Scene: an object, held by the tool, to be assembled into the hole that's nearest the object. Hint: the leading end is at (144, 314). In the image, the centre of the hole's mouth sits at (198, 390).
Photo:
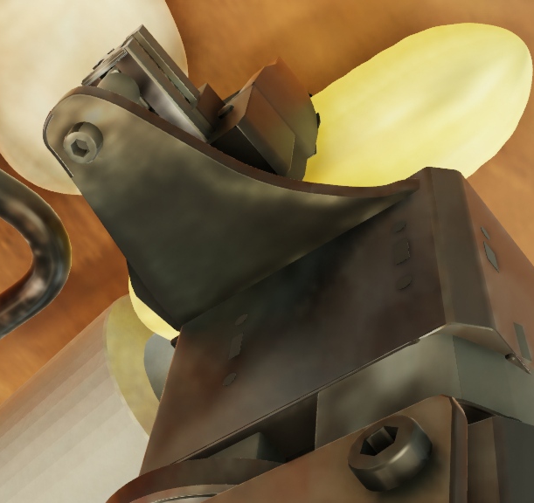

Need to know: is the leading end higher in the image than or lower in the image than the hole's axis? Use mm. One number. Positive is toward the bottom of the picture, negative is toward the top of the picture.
-20.5
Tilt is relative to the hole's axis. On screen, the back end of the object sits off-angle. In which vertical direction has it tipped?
Down
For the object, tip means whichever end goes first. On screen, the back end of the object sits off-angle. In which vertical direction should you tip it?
Up
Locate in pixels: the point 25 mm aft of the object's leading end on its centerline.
(228, 253)
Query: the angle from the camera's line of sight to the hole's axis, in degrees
60.1
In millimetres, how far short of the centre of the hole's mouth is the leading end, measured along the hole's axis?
1.8 mm
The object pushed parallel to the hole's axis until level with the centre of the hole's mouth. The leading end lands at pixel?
(138, 318)
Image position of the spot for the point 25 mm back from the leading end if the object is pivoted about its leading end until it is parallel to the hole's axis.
(222, 245)
